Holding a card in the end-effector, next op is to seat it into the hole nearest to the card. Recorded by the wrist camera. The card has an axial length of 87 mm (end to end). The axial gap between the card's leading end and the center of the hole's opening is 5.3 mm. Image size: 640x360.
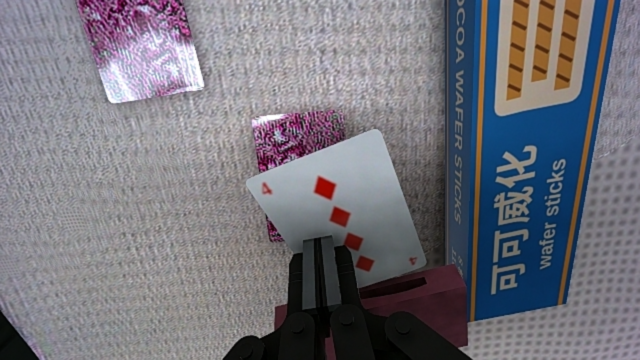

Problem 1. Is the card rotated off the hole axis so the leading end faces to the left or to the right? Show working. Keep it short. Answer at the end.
Leading end at (375, 282)
50 mm back along its center line: (342, 219)
If it were straight, that would be at (356, 214)
The difference has a component of 14.8 px to the left
At about 2.26 px/mm, that's 14.8 / 2.26 = 6.5 mm
Its tail end leans asin(6.5 / 50) = 7° that way, so its leading end points to the right
=> right
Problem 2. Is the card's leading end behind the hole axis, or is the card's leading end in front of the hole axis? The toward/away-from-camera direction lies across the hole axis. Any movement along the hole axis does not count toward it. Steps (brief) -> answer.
Leading end at (375, 282), hole at (368, 294)
Gap along the axis ≈ 5.3 mm
Pushed straight in, it lands at (377, 288)
Its miss has a component of 4.1 px away from the viewer
Scale that way ≈ 1.64 px/mm
Offset = 4.1 / 1.64 = 2.5 mm
=> behind
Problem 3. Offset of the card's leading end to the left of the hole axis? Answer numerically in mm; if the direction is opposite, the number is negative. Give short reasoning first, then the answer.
Leading end at (375, 282), hole at (368, 294)
Gap along the axis ≈ 5.3 mm
Pushed straight in, it lands at (377, 288)
Its miss has a component of 9.9 px to the right
Scale that way ≈ 1.88 px/mm
Offset = 9.9 / 1.88 = 5.3 mm
=> -5.3
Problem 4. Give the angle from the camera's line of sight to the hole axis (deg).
34 degrees
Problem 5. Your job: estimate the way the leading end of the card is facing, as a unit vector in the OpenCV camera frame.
[0.39, 0.73, 0.56]
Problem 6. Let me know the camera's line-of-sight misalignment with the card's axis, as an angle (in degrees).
37 degrees
